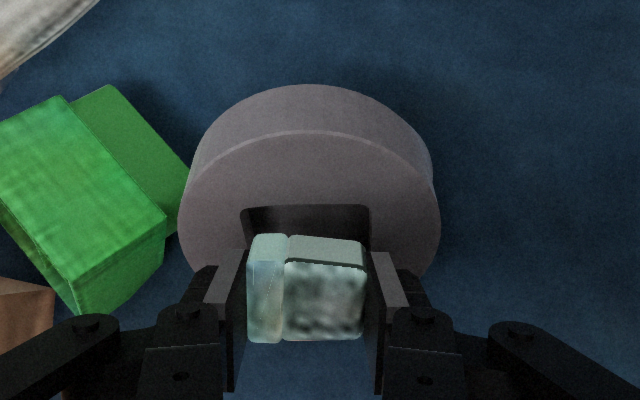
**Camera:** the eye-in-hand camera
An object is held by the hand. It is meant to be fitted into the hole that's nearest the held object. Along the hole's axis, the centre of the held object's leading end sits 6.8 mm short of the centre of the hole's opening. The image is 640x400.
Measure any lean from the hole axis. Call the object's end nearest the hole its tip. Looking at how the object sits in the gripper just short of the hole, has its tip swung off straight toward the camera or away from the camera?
Its tip has swung 21° away from the camera.

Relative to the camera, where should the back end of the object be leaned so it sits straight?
Away from the camera

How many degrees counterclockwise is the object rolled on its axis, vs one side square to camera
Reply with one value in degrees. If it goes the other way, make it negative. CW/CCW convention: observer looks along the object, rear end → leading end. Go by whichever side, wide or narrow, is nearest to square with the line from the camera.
-1

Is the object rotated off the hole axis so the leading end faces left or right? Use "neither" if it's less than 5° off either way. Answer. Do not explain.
neither

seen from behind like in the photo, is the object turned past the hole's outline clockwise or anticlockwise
clockwise

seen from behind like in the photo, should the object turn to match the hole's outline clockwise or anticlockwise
anticlockwise

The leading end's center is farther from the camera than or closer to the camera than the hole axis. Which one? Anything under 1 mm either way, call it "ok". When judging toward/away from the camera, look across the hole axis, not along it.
farther

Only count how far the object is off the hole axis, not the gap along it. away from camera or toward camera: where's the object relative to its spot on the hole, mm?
away from camera, 6 mm
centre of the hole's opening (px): (309, 241)
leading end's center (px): (308, 271)
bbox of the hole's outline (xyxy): [239, 204, 371, 278]
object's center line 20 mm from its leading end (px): (307, 305)
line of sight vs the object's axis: 26°
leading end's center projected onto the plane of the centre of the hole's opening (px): (308, 254)
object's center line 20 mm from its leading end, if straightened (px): (306, 326)
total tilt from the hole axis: 21°
